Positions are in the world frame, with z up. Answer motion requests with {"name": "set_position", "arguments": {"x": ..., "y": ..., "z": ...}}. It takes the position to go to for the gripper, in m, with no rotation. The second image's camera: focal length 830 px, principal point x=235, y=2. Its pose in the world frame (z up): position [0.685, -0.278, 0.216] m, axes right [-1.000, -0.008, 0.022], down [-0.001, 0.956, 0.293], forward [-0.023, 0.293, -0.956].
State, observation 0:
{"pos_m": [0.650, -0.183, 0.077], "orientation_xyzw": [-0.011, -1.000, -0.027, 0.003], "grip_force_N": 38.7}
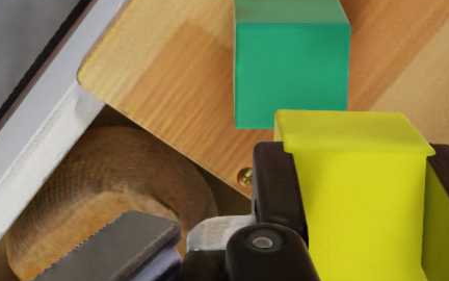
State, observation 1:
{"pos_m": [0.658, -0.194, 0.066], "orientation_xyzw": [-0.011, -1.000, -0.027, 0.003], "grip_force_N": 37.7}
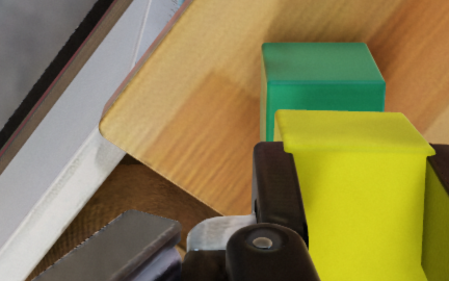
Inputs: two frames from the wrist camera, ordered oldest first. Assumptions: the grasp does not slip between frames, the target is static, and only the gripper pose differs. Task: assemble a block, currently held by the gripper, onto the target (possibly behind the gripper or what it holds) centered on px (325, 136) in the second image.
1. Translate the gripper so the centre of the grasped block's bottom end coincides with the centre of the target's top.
{"name": "set_position", "arguments": {"x": 0.658, "y": -0.194, "z": 0.048}}
